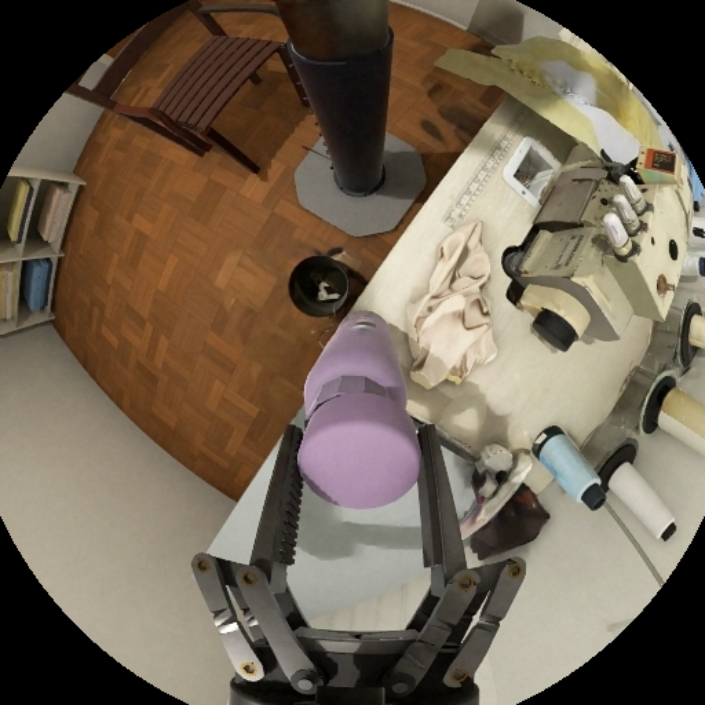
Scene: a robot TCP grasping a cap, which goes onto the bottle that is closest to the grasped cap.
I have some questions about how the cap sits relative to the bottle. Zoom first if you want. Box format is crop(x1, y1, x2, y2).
crop(240, 360, 460, 580)
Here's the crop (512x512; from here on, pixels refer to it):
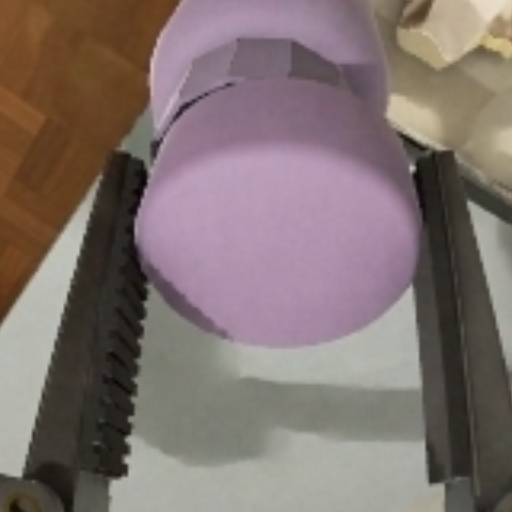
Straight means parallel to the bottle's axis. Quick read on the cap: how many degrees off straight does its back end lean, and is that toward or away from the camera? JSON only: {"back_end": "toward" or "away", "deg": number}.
{"back_end": "away", "deg": 4.0}
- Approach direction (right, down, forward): [0.07, -0.28, 0.96]
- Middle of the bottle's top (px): (257, 174)
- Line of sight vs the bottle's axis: 33.8 deg
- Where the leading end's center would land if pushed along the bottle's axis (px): (283, 175)
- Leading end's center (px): (282, 183)
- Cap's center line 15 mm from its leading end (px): (280, 229)
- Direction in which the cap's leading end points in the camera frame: [0.05, -0.34, 0.94]
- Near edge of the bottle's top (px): (266, 75)
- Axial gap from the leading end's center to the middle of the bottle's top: 3.2 mm
